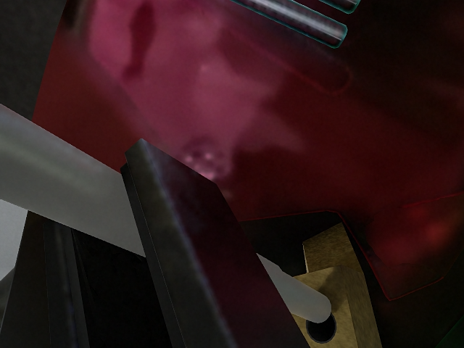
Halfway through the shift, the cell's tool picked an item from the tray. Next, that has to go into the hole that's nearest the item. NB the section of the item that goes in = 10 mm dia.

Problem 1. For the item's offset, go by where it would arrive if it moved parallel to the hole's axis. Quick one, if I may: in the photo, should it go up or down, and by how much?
Down, 5.3 mm
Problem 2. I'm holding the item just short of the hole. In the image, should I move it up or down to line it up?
down
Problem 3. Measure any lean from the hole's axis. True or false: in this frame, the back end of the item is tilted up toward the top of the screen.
True
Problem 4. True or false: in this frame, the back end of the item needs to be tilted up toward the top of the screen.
False
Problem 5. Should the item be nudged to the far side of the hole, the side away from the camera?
No
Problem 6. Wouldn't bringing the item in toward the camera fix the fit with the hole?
Yes
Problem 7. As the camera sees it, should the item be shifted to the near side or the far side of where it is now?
the near side
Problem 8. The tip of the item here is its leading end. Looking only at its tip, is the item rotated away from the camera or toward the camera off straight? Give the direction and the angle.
Away from the camera, 4°
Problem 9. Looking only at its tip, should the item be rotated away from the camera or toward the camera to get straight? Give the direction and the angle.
Toward the camera, 4°
